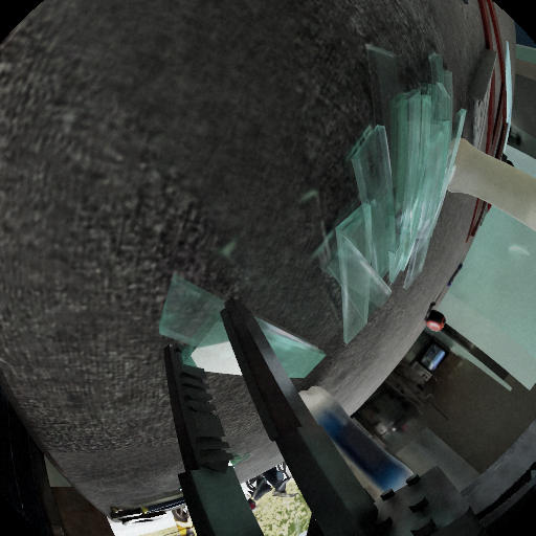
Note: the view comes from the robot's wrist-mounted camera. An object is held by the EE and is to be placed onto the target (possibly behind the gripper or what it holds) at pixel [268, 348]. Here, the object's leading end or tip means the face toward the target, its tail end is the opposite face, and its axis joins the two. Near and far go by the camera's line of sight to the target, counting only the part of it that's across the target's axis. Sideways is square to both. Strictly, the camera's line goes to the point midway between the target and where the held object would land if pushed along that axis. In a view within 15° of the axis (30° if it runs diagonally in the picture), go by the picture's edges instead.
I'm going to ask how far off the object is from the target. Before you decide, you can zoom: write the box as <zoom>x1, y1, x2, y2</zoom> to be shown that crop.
<zoom>60, 120, 390, 450</zoom>
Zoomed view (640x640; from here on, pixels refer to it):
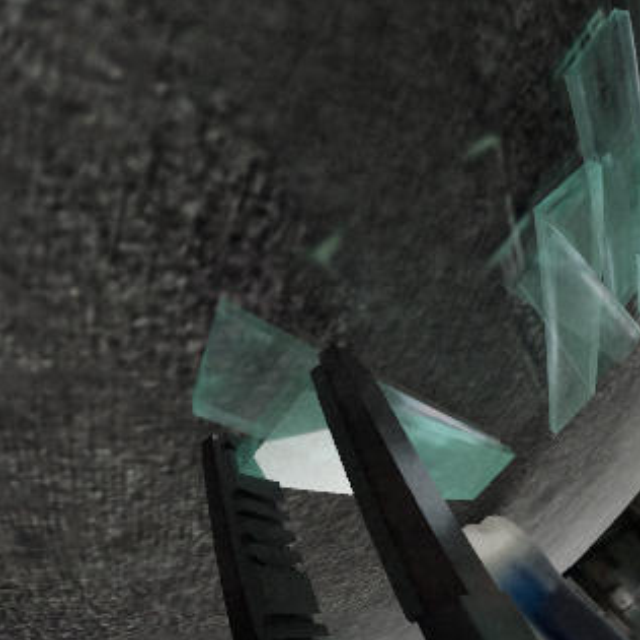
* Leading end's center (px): [418, 458]
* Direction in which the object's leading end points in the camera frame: [-0.58, -0.53, 0.62]
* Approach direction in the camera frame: [-0.56, -0.49, 0.67]
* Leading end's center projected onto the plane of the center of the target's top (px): [404, 441]
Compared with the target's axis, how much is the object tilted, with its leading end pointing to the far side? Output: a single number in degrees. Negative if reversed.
-4
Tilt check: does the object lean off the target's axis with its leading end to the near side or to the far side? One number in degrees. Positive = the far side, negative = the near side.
-4
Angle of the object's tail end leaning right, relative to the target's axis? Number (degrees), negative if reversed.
0
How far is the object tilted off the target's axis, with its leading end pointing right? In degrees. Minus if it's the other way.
0
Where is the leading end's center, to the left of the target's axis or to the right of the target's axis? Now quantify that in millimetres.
Right, 0.2 mm
